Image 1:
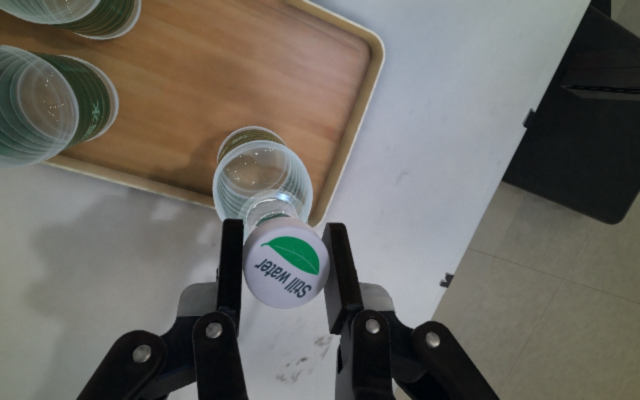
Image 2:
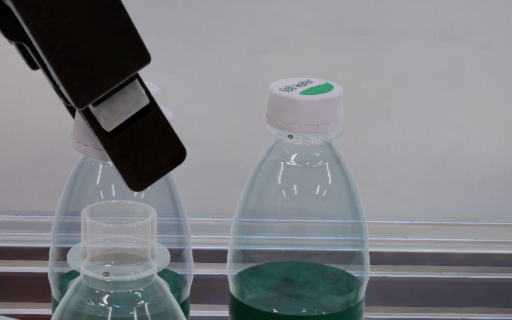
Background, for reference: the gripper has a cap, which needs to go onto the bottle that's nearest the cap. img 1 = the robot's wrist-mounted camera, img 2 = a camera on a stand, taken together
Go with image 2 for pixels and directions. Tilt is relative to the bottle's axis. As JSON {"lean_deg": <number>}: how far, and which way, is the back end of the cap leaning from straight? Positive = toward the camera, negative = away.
{"lean_deg": -4}
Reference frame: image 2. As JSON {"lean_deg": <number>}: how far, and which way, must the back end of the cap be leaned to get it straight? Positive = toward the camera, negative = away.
{"lean_deg": 4}
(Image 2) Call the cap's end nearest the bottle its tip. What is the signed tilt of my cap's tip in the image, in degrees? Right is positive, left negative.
-9°
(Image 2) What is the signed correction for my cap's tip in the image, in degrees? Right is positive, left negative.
9°
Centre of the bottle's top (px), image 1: (276, 236)
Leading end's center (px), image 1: (283, 256)
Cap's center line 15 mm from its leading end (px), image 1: (288, 268)
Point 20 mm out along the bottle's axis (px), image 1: (282, 254)
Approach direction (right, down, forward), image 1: [-0.22, -0.29, 0.93]
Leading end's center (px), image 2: (119, 150)
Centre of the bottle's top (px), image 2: (118, 212)
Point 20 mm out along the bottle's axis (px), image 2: (119, 155)
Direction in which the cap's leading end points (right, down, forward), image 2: [-0.18, 0.95, 0.25]
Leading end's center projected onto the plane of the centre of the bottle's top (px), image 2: (118, 212)
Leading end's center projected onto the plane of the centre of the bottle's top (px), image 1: (276, 235)
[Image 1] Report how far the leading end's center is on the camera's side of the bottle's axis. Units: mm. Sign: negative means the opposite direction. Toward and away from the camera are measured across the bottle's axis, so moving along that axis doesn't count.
0
